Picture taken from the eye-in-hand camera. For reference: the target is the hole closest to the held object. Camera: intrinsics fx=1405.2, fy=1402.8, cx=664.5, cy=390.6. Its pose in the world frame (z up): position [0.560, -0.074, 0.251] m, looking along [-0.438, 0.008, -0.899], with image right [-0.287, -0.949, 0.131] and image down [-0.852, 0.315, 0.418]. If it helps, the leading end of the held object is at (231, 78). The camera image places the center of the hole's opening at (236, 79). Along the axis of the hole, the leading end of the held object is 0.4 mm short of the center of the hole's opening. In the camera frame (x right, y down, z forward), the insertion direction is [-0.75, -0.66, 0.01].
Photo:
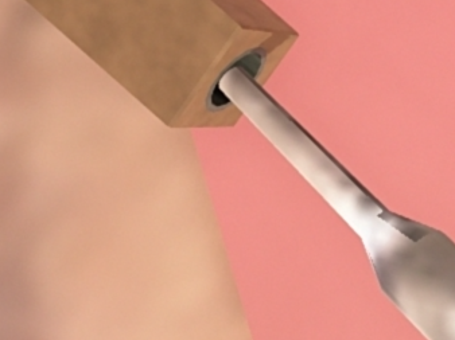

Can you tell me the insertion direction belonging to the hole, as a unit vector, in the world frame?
[0.78, 0.50, -0.38]

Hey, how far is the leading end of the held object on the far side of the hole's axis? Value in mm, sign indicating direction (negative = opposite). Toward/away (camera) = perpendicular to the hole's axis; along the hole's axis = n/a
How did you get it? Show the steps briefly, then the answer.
Leading end at (231, 78), hole at (236, 79)
Gap along the axis ≈ 0.4 mm
Pushed straight in, it lands at (229, 76)
Its miss has a component of 7.7 px nearer to the camera
Scale that way ≈ 2.93 px/mm
Offset = 7.7 / 2.93 = 2.6 mm
Answer: -2.6

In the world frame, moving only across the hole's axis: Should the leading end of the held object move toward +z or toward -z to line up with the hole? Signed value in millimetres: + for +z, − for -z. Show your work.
Move toward the bottom of the picture ≈ -0.3 mm, along [-0.43, 0.86, 0.26]
Move further from the camera ≈ 2.6 mm, along [-0.46, 0.04, -0.89]
z: -0.3 × 0.26 + 2.6 × -0.89 = -2.4 mm
Answer: -2.4

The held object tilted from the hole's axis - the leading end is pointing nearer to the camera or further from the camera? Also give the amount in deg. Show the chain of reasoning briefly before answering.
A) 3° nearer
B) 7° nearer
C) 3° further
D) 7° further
If it were straight, the held object would be seen about 69° from end-on
It's seen about 62° from end-on
Its back end leans 69 - 62 = 7° nearer to the camera, so its leading end points further from the camera
Answer: D

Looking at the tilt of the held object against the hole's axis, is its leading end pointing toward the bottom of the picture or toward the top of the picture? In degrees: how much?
up, 4°

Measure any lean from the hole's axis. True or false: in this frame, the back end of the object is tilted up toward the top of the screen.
False

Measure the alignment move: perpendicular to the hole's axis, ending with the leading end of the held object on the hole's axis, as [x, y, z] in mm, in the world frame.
[-1.1, -0.1, -2.4]

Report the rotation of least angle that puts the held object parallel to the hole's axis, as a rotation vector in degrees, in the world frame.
[5, -6, 1]

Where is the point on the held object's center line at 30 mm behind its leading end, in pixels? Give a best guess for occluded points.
(386, 235)

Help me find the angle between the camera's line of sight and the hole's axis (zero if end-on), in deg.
69°

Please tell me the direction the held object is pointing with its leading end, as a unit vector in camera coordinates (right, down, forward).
[-0.70, -0.70, 0.13]

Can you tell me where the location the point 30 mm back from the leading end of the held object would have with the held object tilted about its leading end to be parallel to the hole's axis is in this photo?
(402, 230)

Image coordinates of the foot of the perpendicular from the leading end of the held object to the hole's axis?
(238, 81)
